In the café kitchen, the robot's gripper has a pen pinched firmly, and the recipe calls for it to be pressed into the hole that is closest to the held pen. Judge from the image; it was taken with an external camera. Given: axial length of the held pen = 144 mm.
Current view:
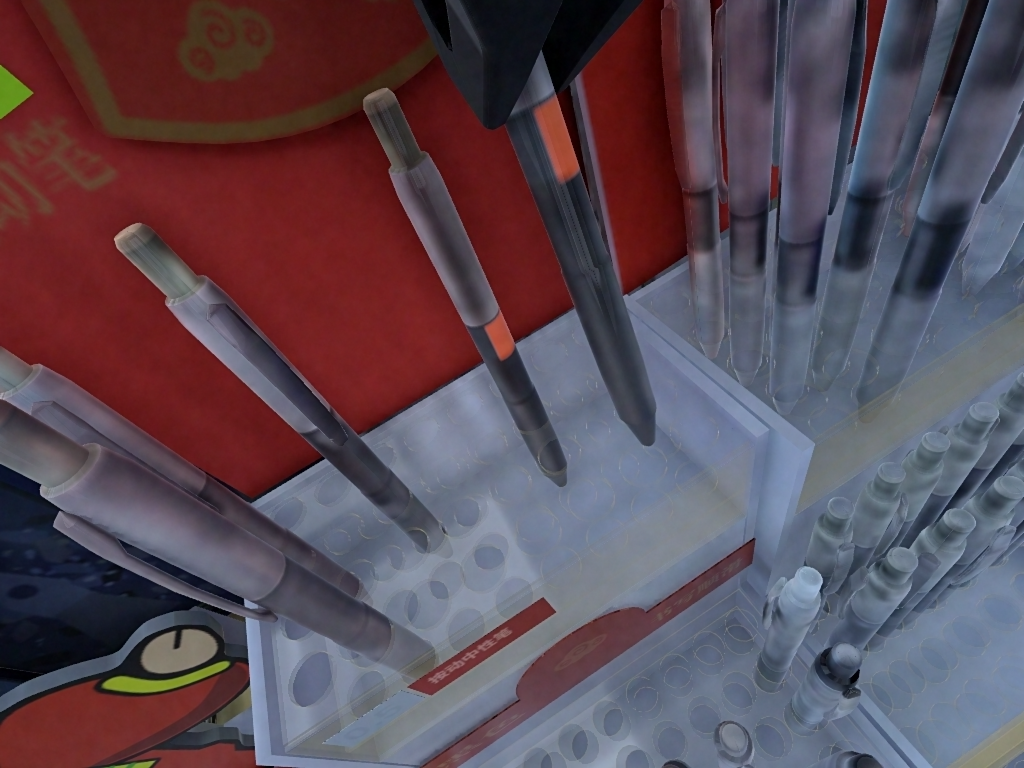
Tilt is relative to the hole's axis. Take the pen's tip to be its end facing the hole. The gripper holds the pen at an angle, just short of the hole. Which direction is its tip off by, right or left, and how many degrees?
Right, 6.7 degrees

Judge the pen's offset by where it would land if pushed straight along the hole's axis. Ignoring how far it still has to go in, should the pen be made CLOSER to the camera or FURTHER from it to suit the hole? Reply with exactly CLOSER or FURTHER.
CLOSER

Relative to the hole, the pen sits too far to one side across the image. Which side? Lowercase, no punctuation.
right

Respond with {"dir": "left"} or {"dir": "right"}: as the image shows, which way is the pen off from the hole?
{"dir": "right"}

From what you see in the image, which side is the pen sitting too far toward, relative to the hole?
The right

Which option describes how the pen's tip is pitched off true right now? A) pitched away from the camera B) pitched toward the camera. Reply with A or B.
B

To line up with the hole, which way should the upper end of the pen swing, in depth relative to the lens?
Toward the lens
